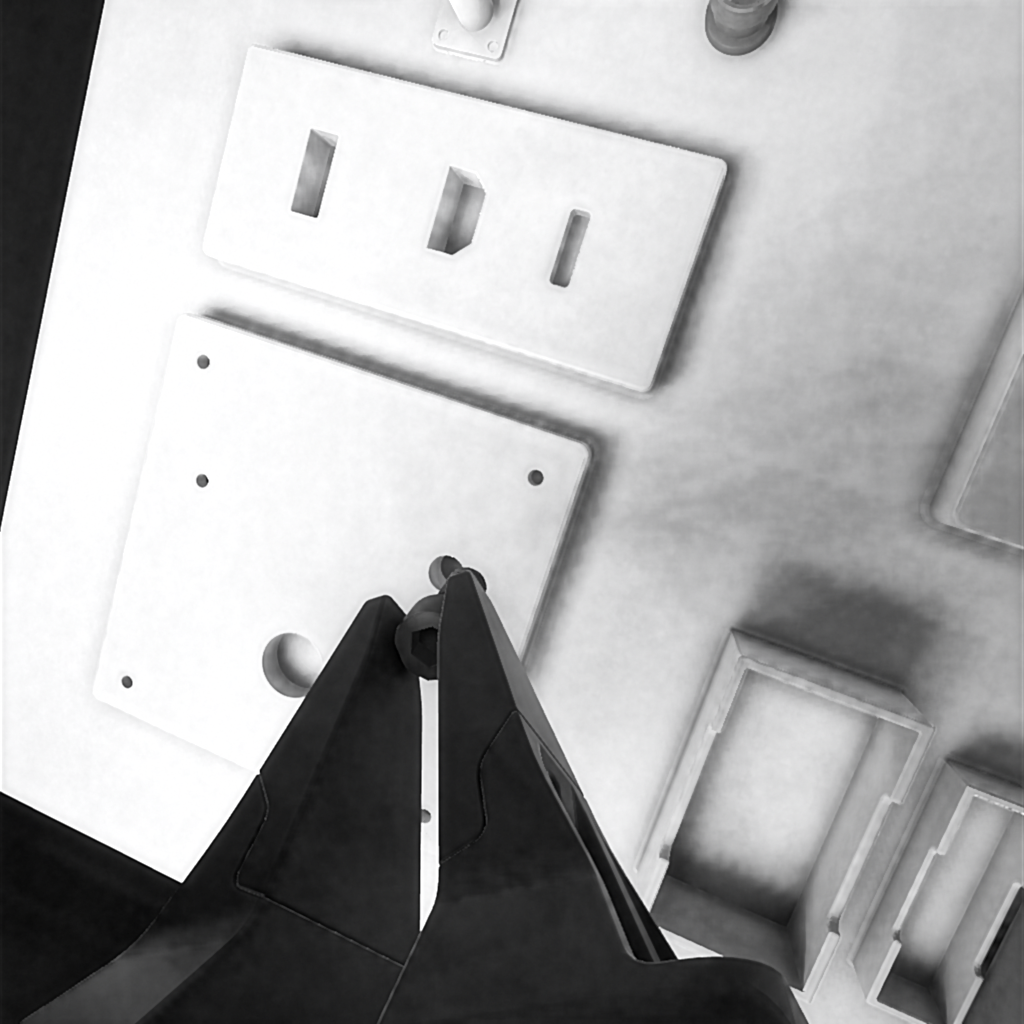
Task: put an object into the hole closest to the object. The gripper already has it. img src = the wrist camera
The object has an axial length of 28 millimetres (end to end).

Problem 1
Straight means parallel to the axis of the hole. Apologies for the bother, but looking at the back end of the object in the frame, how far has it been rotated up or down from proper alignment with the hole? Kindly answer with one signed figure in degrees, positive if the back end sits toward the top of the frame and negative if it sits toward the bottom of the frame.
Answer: -10°

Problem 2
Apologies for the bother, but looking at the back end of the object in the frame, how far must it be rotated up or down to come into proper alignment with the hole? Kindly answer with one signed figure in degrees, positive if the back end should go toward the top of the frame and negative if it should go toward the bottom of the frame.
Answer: +10°

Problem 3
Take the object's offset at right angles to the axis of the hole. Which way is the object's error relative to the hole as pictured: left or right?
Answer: Right

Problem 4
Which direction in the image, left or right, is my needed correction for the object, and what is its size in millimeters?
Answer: Left, 11.8 mm

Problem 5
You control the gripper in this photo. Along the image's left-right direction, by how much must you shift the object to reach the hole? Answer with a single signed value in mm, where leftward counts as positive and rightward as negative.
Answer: +11.8 mm

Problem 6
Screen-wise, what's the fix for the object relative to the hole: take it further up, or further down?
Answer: Take it further down on the screen.

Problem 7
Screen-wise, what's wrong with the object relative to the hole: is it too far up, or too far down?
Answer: It's too far up on the screen.

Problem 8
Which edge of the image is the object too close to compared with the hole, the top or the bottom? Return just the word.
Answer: top

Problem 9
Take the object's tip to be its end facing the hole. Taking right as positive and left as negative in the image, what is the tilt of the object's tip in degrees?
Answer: -4°

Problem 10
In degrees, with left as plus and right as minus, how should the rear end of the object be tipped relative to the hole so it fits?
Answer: +4°
